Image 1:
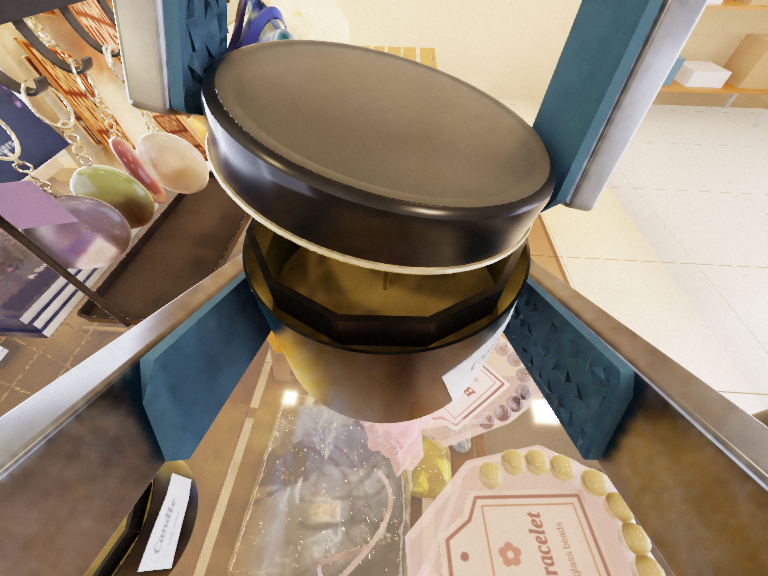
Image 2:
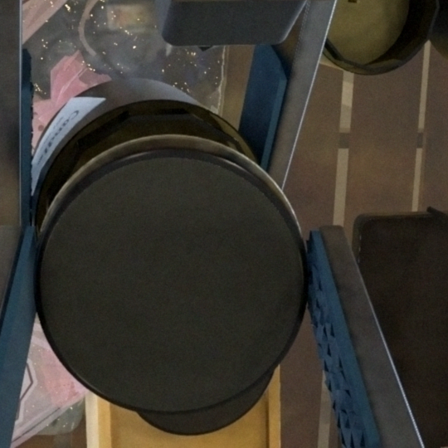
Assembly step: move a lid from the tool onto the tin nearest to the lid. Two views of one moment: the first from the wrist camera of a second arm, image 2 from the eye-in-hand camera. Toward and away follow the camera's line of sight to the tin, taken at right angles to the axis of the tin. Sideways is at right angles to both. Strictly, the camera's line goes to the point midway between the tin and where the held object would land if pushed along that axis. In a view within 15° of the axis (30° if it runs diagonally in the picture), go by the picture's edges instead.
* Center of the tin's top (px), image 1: x=386, y=212
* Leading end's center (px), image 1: x=384, y=155
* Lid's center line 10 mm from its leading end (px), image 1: x=396, y=106
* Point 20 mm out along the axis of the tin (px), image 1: x=388, y=114
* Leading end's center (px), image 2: x=170, y=267
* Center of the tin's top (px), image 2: x=160, y=223
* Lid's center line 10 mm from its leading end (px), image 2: x=171, y=285
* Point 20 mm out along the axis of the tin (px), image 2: x=179, y=253
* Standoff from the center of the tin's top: 8.6 mm
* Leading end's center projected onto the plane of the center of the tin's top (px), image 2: x=162, y=253
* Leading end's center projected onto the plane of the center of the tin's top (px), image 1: x=384, y=191
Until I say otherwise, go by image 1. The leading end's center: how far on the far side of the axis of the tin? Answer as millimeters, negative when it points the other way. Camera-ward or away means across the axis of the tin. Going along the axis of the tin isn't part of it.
+8.2
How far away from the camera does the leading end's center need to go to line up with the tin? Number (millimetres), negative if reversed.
-8.2
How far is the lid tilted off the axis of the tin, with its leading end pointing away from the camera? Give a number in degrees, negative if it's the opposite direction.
0
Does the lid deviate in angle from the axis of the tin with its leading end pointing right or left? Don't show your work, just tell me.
Left
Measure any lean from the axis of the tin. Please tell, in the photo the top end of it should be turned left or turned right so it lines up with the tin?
left
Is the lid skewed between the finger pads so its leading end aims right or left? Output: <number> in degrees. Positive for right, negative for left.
0
